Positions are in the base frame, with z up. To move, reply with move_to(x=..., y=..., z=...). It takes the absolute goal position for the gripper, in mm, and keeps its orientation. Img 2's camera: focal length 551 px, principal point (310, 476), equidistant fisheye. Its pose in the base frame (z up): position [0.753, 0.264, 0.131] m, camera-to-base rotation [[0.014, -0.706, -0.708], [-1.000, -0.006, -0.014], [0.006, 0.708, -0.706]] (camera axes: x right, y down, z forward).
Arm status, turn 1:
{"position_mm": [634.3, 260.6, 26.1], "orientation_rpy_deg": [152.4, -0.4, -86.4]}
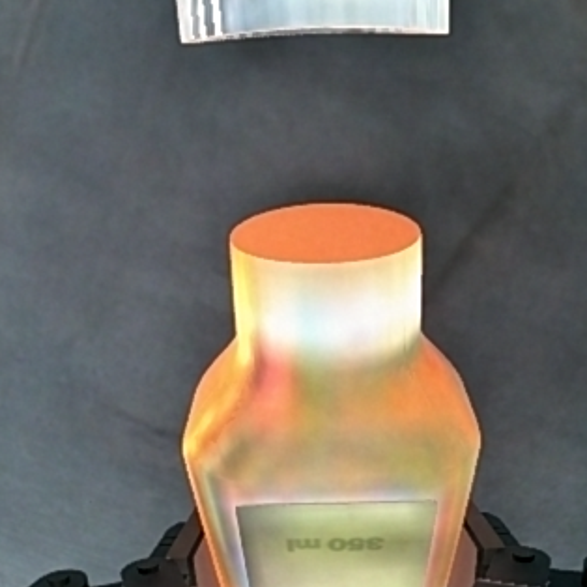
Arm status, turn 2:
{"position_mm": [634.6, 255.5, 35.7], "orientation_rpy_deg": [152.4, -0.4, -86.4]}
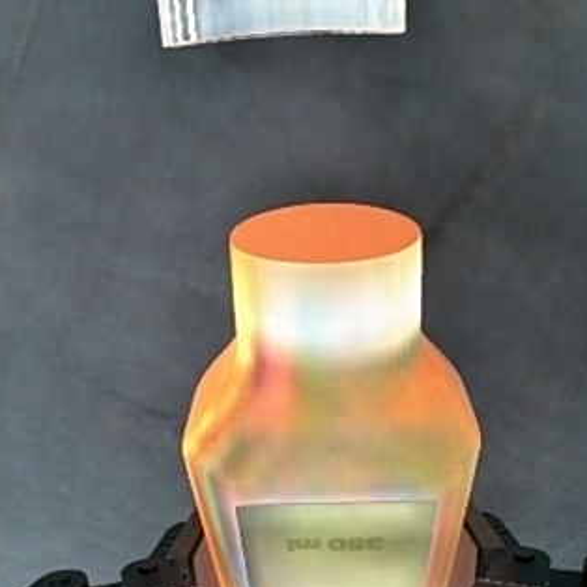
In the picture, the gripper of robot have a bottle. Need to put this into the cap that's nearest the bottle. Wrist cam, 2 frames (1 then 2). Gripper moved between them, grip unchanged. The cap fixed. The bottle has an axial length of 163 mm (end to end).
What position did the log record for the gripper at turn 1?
[634.3, 260.6, 26.1]
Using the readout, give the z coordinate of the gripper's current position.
35.7 mm
